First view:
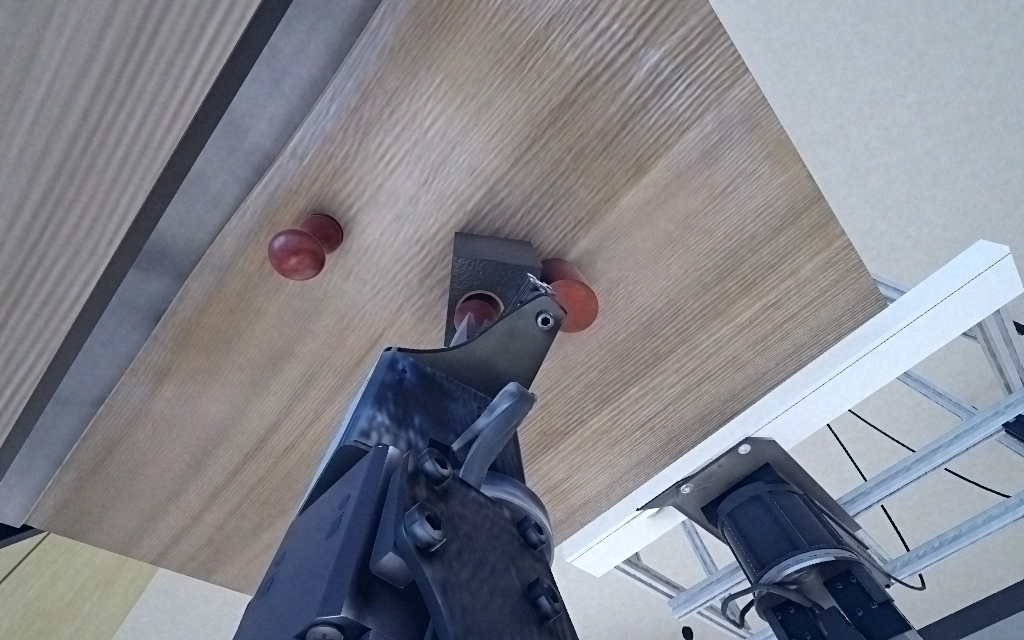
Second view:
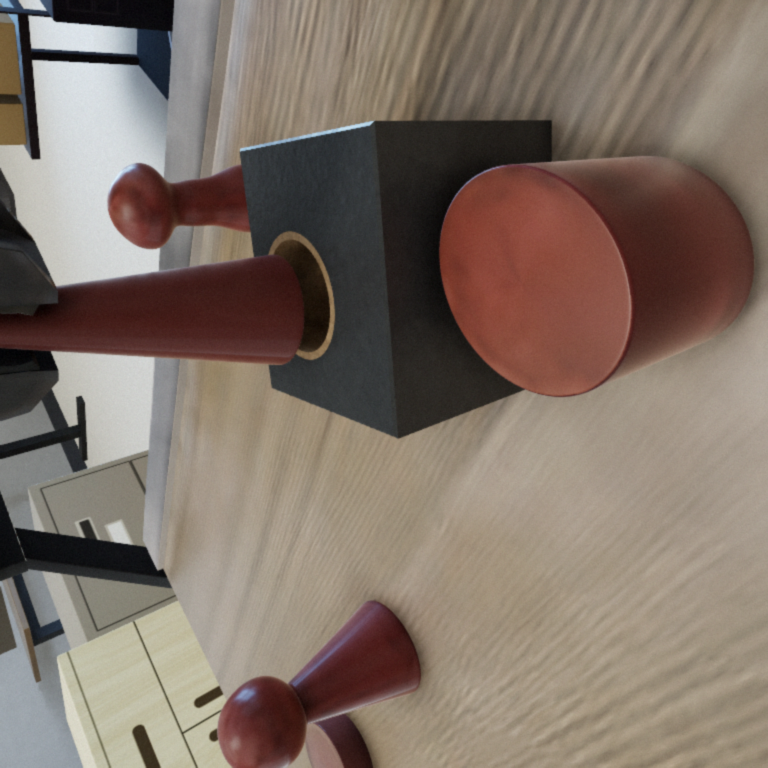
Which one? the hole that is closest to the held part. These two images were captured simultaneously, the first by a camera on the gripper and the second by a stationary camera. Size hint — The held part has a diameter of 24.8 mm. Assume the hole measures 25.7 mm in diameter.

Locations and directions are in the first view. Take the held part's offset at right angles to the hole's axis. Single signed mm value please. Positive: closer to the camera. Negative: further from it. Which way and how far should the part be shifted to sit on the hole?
2.0
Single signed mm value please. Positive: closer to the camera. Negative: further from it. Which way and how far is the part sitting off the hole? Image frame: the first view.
-2.0
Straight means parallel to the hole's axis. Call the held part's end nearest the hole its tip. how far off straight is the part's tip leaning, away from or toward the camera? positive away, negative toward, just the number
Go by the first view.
+8.0°
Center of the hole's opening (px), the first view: (480, 312)
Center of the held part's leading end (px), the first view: (475, 319)
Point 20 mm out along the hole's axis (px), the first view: (481, 329)
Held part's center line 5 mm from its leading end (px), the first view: (475, 322)
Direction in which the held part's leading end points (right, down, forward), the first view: [-0.11, -0.33, 0.94]
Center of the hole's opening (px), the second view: (297, 297)
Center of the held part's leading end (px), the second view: (276, 310)
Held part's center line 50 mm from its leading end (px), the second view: (27, 320)
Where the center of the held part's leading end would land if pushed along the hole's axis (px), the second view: (293, 307)
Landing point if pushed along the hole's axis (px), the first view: (475, 316)
